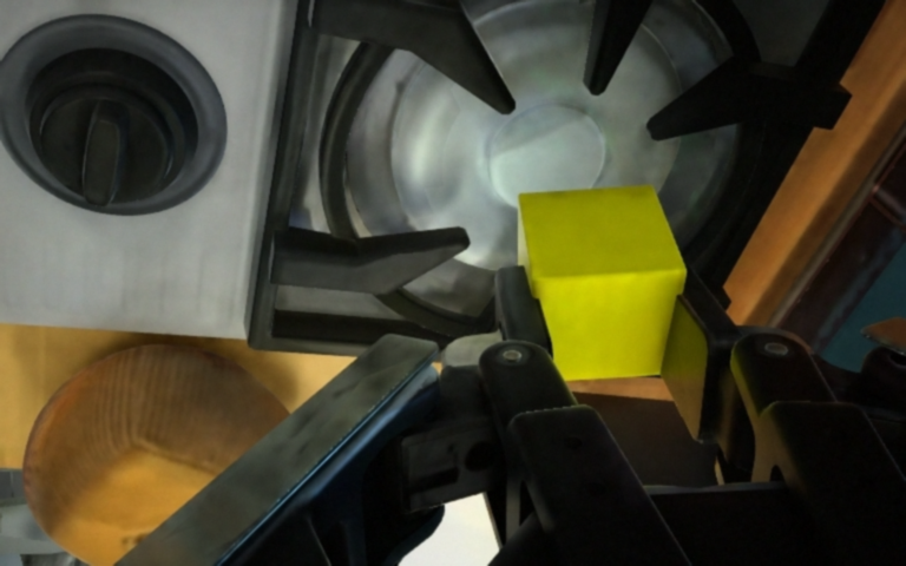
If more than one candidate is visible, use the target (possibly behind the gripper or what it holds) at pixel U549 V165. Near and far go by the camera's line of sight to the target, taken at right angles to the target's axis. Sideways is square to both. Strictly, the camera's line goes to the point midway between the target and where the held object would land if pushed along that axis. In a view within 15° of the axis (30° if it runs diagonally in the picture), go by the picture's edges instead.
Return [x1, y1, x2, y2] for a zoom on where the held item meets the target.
[370, 10, 730, 370]
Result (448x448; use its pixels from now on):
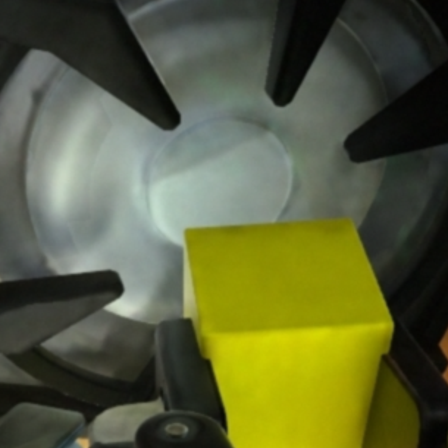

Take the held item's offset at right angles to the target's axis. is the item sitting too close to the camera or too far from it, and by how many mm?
too far from the camera, 1.3 mm

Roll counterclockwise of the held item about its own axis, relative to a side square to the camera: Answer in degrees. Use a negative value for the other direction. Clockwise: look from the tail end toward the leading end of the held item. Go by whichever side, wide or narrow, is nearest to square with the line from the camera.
-14.2
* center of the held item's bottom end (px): x=263, y=287
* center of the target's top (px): x=223, y=193
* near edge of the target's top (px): x=192, y=140
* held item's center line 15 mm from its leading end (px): x=276, y=341
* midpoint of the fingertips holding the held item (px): x=274, y=359
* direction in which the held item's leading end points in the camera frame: [-0.04, -0.66, 0.75]
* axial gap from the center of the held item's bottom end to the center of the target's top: 30.6 mm
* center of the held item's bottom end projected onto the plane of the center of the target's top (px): x=215, y=204
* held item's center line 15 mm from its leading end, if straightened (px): x=290, y=336
